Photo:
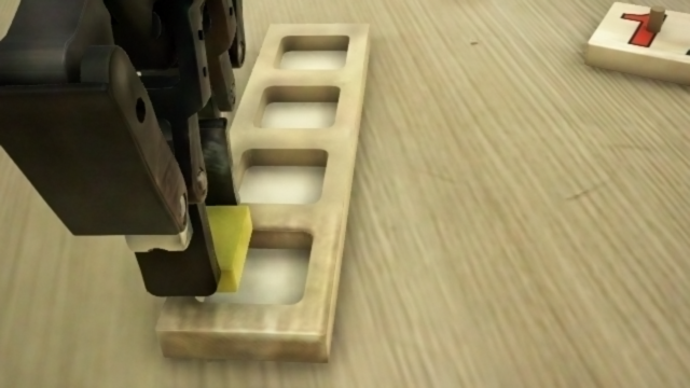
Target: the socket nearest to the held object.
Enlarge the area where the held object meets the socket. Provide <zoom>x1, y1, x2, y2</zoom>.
<zoom>80, 48, 420, 388</zoom>
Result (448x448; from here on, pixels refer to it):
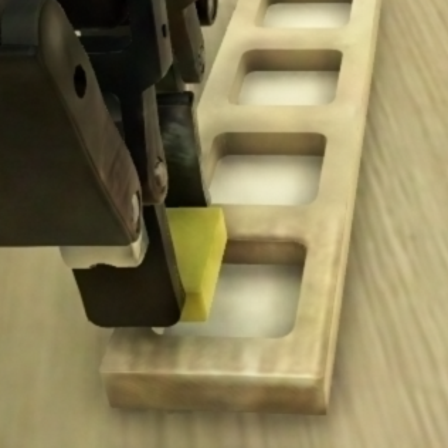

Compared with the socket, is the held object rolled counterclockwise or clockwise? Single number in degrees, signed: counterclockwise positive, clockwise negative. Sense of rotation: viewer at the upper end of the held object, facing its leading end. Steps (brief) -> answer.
Across its leading end, its midline runs from (103, 279) to (218, 278)
Matched to the socket, that would run from (103, 278) to (218, 280)
So it's rolled about 2° counterclockwise
=> 2

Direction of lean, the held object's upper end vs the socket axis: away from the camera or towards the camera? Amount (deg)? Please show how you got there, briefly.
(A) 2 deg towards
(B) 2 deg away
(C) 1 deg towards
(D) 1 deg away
Leading end at (160, 279)
10 mm back along its center line: (153, 248)
If it were straight, that would be at (153, 249)
The difference has a component of 0.9 px away from the camera
At about 2.66 px/mm, that's 0.9 / 2.66 = 0.3 mm
Its upper end leans asin(0.3 / 10) = 2° that way, so its leading end points towards the camera
=> B

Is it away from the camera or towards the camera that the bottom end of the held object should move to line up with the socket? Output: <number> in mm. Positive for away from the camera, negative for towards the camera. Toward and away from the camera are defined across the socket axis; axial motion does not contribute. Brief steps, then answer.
Leading end at (160, 279), socket at (232, 285)
Gap along the axis ≈ 7.8 mm
Pushed straight in, it lands at (166, 301)
Its miss has a component of 1.1 px towards the camera
Scale that way ≈ 2.68 px/mm
Offset = 1.1 / 2.68 = 0.4 mm
=> 0.4

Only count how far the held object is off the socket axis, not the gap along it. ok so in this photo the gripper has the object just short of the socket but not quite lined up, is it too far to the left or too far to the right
too far to the left

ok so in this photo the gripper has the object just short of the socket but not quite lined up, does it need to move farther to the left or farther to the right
farther to the right
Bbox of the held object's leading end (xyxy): [86, 238, 228, 324]
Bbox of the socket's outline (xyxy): [147, 238, 309, 338]
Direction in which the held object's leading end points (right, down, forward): [0.06, 0.80, 0.60]
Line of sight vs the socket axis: 47 deg
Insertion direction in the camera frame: [0.05, 0.78, 0.63]
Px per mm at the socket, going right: 3.9
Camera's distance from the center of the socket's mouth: 25.3 cm
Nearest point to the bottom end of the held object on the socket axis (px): (228, 263)
